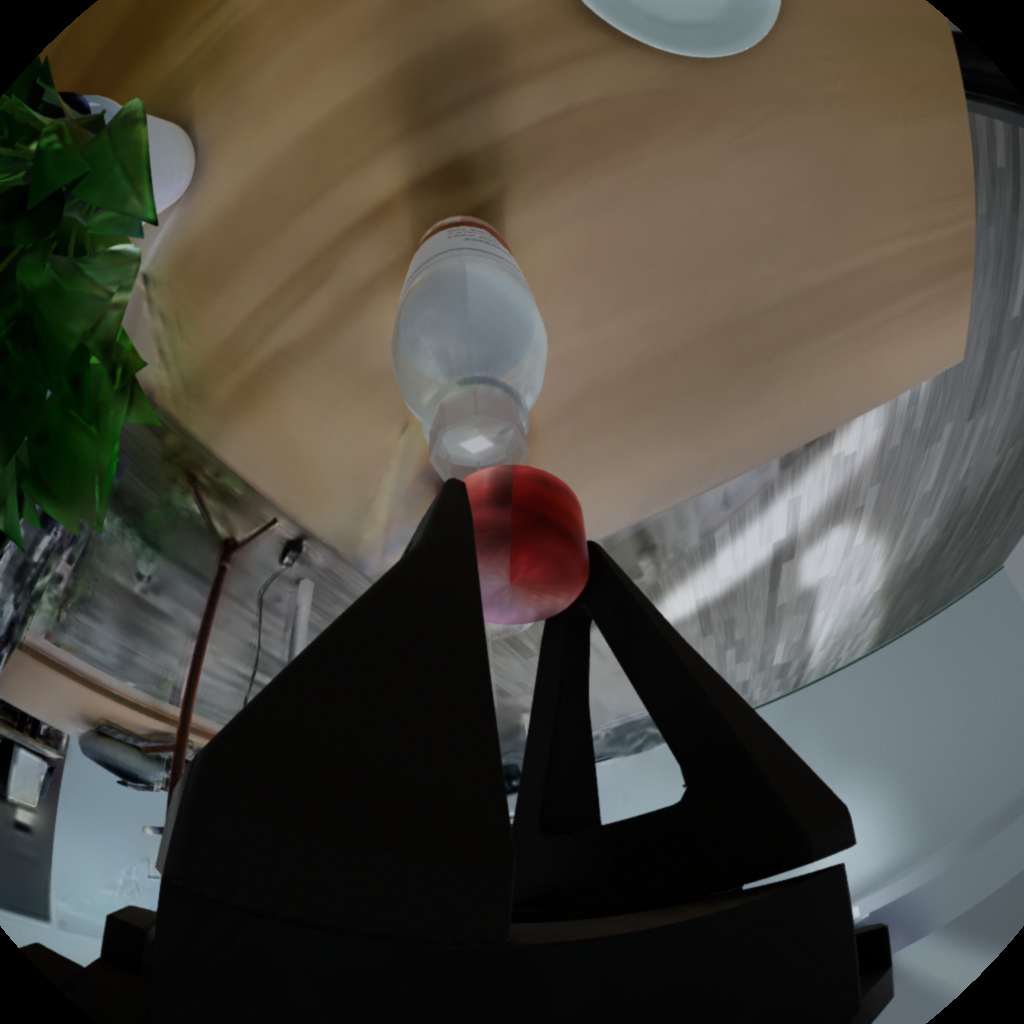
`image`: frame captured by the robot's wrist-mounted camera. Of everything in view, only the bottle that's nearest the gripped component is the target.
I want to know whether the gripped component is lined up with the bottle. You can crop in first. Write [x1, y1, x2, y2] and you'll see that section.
[330, 390, 620, 680]
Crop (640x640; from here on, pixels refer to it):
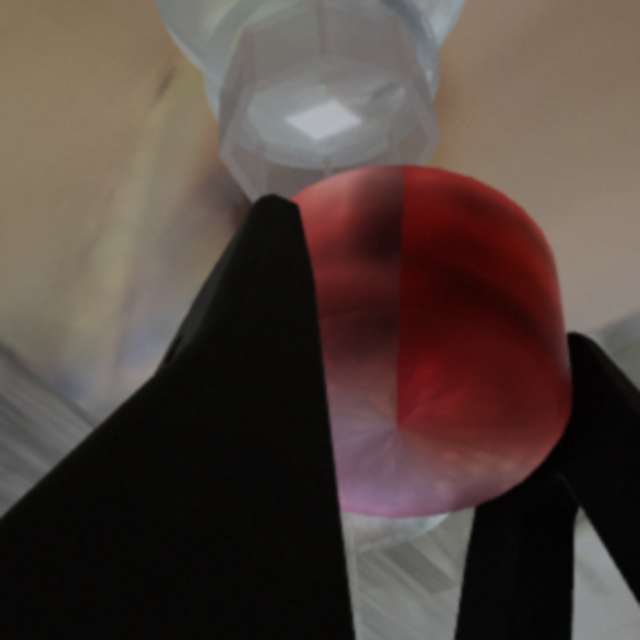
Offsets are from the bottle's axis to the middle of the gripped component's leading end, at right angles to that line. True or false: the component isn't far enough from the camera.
True
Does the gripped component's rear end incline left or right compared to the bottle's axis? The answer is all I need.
left
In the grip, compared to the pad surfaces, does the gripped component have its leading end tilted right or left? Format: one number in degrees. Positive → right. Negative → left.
-1
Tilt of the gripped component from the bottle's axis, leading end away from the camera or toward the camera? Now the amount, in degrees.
away, 5°
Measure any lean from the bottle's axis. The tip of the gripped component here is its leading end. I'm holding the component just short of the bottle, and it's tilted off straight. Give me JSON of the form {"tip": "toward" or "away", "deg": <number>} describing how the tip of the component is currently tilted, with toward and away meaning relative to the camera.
{"tip": "away", "deg": 5}
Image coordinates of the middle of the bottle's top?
[329, 145]
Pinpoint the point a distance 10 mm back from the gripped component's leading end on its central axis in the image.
[400, 368]
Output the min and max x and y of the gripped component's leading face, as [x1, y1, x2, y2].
[245, 165, 558, 399]
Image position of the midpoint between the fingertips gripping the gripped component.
[405, 310]
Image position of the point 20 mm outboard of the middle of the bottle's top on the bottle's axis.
[342, 263]
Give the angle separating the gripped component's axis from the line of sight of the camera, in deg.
44°
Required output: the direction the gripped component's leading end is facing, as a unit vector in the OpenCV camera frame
[0.02, -0.67, 0.74]
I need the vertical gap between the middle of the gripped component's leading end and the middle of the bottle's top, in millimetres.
27.1 mm
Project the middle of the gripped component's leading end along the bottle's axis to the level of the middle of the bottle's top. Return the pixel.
[374, 129]
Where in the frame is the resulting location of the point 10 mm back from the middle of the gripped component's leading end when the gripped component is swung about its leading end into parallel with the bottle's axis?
[414, 372]
